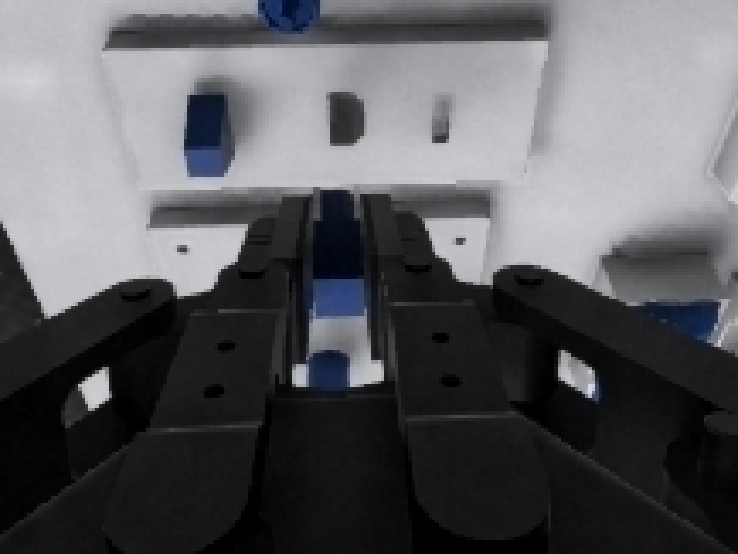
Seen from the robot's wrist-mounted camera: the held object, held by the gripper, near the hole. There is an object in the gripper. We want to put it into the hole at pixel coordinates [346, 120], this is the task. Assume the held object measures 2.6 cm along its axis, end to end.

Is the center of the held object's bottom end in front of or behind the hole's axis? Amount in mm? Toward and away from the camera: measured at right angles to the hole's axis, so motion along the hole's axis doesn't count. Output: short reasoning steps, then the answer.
Leading end at (337, 206), hole at (346, 120)
Gap along the axis ≈ 24.7 mm
Pushed straight in, it lands at (337, 147)
Its miss has a component of 26.8 px away from the viewer
Scale that way ≈ 2.75 px/mm
Offset = 26.8 / 2.75 = 9.7 mm
Answer: 9.7 mm behind
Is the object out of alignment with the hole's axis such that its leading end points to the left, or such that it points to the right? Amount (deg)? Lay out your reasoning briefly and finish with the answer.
Leading end at (337, 206)
20 mm back along its center line: (338, 276)
If it were straight, that would be at (337, 265)
The difference has a component of 1.1 px to the right
At about 4.18 px/mm, that's 1.1 / 4.18 = 0.3 mm
Its rear end leans asin(0.3 / 20) = 1° that way, so its leading end points to the left
Answer: 1° left
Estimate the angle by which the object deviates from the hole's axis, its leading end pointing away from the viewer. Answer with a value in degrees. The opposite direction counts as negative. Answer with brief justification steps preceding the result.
Leading end at (337, 206)
20 mm back along its center line: (338, 276)
If it were straight, that would be at (337, 265)
The difference has a component of 12.6 px away from the viewer
At about 2.77 px/mm, that's 12.6 / 2.77 = 4.5 mm
Its rear end leans asin(4.5 / 20) = 13° that way, so its leading end points toward the viewer
Answer: -13
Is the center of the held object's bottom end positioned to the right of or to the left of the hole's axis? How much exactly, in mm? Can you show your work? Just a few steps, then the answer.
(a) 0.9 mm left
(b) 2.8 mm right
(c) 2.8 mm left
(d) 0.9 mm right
Leading end at (337, 206), hole at (346, 120)
Gap along the axis ≈ 24.7 mm
Pushed straight in, it lands at (337, 147)
Its miss has a component of 9.8 px to the left
Scale that way ≈ 3.5 px/mm
Offset = 9.8 / 3.5 = 2.8 mm
Answer: c
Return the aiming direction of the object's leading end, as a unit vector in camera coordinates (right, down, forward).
[-0.06, -0.77, 0.64]
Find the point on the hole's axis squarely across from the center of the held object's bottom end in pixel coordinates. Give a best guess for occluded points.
(347, 178)
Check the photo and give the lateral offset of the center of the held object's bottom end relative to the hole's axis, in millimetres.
10.1
